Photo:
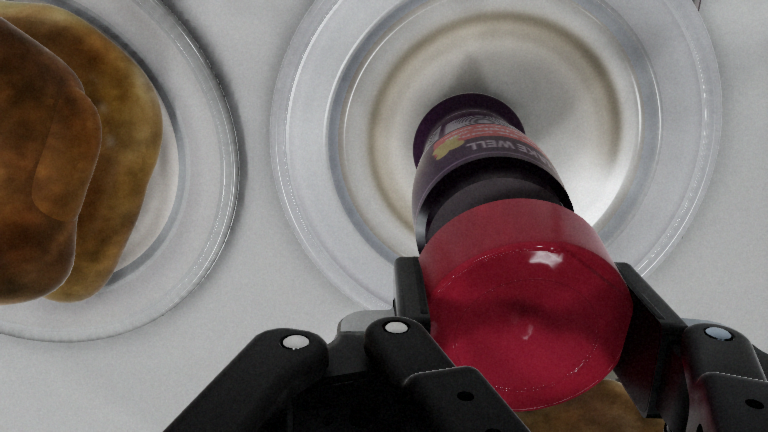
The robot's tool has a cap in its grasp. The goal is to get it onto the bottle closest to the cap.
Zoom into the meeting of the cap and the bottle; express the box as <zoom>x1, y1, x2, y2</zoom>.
<zoom>330, 80, 660, 410</zoom>
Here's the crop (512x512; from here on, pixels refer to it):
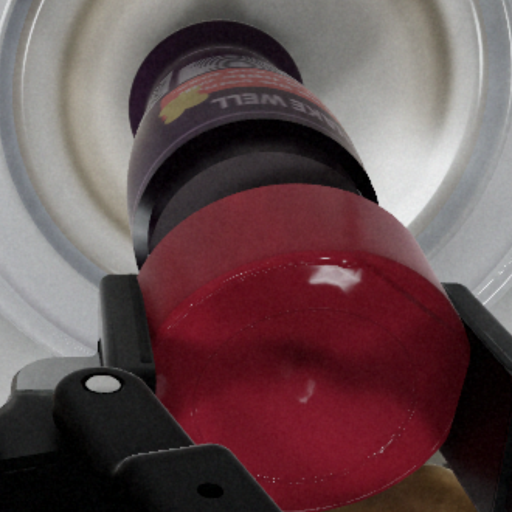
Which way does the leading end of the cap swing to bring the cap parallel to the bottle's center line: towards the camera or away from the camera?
Away
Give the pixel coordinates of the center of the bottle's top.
[264, 261]
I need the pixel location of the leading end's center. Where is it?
[278, 315]
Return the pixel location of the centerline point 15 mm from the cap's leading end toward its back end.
[296, 374]
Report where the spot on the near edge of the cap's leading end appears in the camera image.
[239, 190]
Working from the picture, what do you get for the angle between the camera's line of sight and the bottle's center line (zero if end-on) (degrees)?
25.2
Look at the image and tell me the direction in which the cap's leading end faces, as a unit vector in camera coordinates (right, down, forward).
[-0.01, -0.50, 0.87]
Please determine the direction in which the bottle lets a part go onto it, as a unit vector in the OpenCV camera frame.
[0.04, -0.36, 0.93]
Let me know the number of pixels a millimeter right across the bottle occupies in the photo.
5.5
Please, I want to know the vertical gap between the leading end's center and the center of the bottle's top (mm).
20.9
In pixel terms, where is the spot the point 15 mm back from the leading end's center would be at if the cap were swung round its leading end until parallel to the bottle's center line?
[293, 361]
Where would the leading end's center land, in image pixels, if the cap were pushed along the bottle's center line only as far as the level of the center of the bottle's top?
[262, 263]
